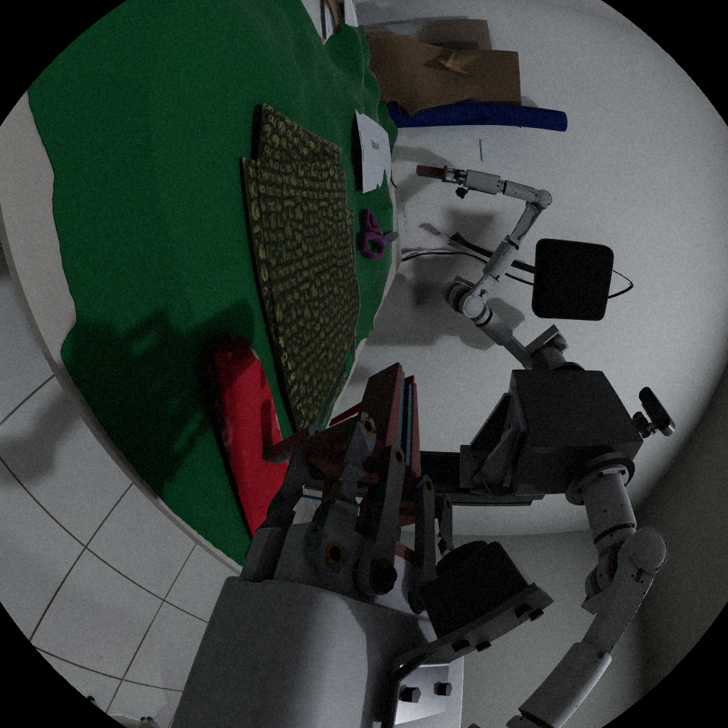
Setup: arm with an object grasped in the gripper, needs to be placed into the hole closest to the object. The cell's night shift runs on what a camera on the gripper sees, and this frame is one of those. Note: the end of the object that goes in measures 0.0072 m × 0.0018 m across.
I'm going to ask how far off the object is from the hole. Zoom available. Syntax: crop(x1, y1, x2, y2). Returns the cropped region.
crop(290, 380, 390, 480)
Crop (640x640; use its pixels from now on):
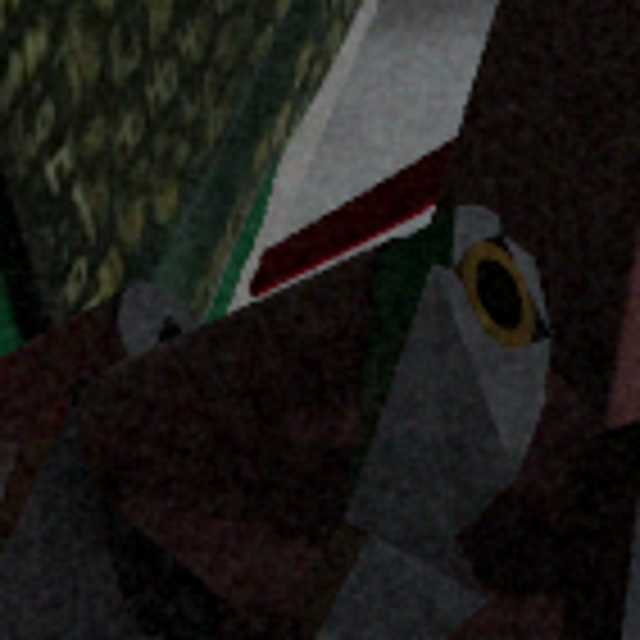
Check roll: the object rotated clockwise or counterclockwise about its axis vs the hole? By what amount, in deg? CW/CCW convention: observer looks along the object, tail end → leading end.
Hard to tell from this view: probably between 23 degrees clockwise and 5 degrees counterclockwise. A closer look or another angle would help.
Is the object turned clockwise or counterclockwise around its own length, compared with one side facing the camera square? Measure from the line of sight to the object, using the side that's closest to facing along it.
Counterclockwise
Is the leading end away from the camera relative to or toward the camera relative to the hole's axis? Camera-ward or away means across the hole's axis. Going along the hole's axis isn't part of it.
Toward
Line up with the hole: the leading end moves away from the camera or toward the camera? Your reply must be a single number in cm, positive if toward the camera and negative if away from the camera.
-0.40
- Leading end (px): (254, 277)
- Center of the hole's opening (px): (167, 343)
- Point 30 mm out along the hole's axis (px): (387, 224)
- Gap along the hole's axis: 1.61 cm
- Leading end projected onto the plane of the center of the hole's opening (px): (140, 339)
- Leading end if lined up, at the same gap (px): (280, 282)
